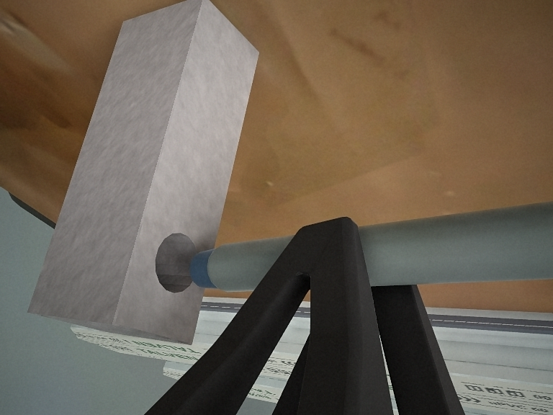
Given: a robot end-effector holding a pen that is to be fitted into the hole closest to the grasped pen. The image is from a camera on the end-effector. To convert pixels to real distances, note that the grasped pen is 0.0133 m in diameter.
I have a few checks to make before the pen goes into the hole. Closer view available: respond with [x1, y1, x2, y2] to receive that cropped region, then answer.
[100, 140, 350, 390]
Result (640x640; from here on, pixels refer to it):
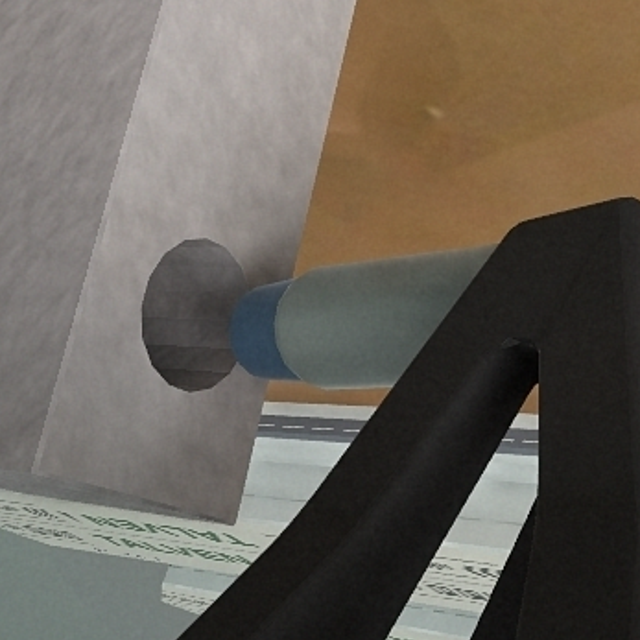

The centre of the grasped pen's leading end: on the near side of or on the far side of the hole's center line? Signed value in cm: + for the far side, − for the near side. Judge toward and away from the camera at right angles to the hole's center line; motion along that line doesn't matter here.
0.23

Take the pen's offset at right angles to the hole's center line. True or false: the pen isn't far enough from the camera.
False

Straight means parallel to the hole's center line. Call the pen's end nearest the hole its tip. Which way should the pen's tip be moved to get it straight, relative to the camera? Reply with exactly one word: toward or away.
toward

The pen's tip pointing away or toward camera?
away

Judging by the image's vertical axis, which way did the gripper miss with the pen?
Down
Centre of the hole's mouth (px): [198, 314]
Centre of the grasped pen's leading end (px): [267, 332]
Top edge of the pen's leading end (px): [268, 284]
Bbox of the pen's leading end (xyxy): [229, 285, 304, 379]
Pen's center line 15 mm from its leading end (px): [352, 325]
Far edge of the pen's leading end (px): [305, 333]
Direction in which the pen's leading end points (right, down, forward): [-0.70, 0.13, 0.70]
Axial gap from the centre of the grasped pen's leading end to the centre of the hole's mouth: 0.90 cm
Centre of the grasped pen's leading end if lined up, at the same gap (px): [255, 317]
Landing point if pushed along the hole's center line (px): [211, 329]
